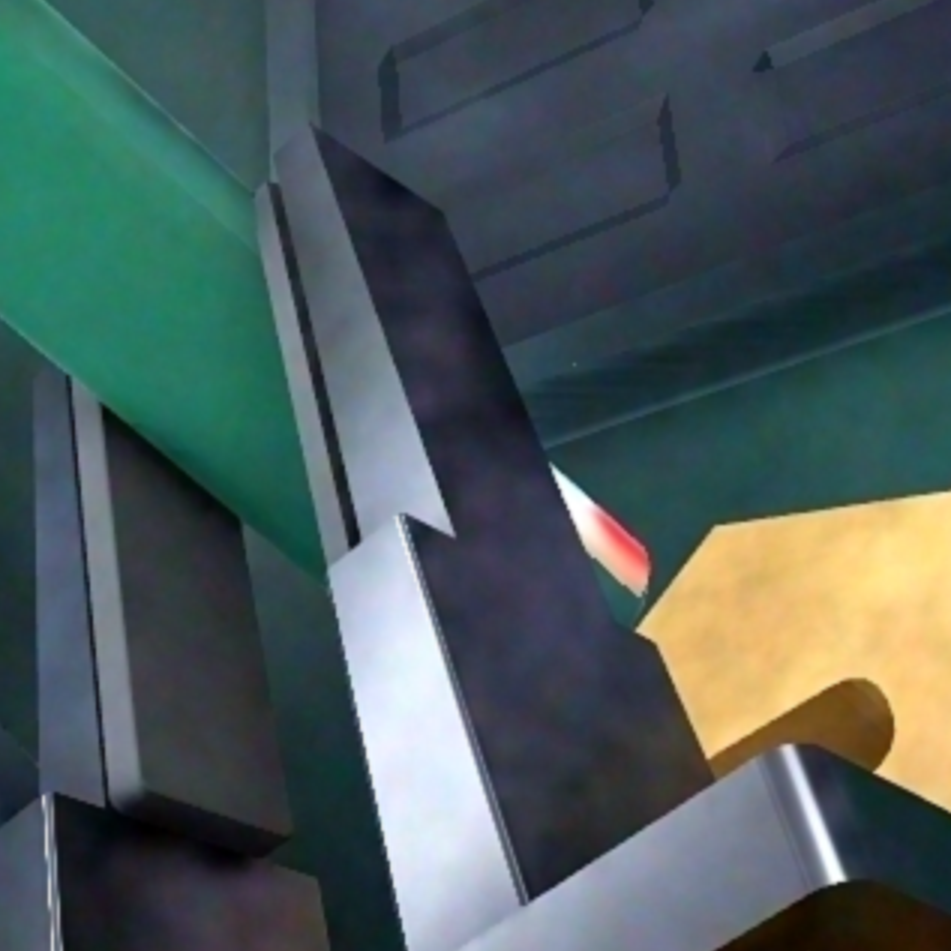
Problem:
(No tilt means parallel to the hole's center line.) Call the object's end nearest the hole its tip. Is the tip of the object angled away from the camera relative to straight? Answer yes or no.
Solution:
no
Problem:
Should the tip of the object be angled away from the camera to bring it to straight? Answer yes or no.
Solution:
yes
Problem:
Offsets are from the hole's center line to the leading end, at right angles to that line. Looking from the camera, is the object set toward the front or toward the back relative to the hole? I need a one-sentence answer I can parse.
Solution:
It is set toward the back.
